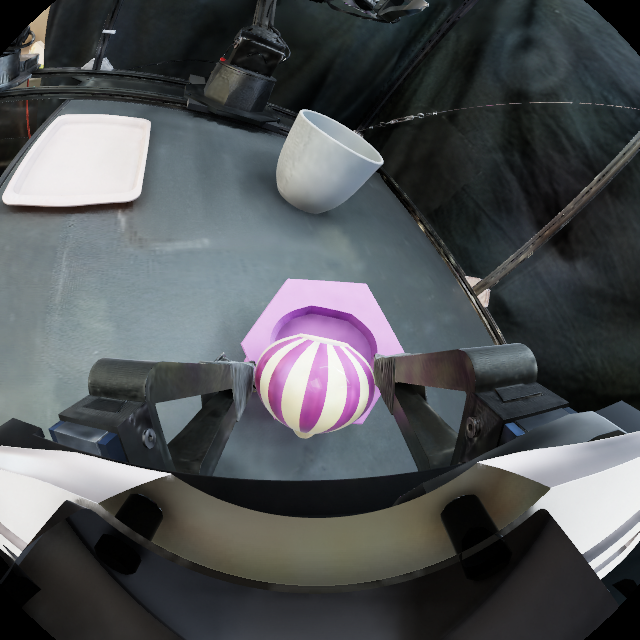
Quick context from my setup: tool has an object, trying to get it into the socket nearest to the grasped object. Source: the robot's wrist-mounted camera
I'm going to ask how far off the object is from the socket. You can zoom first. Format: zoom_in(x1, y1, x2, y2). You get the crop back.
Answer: zoom_in(210, 290, 440, 520)
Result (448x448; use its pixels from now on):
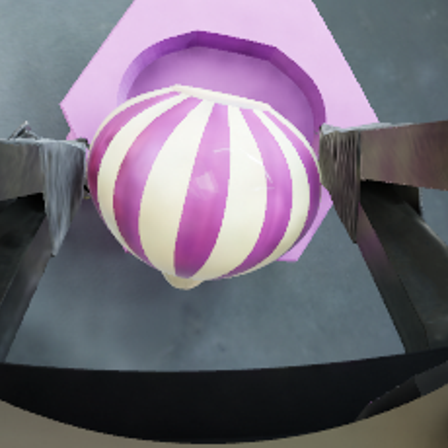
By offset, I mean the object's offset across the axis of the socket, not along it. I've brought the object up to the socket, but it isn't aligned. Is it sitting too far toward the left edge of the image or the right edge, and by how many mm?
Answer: The left edge, 5 mm
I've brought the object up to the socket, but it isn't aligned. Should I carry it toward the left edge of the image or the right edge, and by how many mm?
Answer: The right edge, 5 mm
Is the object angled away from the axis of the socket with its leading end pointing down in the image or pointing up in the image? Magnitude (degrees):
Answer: 17 degrees up
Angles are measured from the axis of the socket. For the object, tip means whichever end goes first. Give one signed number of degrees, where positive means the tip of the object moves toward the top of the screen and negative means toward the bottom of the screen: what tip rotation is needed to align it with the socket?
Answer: -17
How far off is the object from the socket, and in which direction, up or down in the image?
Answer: 19 mm down
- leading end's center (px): (203, 179)
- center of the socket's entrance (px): (221, 115)
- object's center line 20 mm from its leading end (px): (203, 204)
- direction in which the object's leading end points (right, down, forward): [-0.01, -0.04, 1.00]
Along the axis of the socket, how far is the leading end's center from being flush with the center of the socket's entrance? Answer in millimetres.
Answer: Unclear when looking along the axis: probably 16 to 33 mm. A side view would help.
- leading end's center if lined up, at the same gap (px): (225, 102)
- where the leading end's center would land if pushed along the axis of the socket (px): (202, 181)
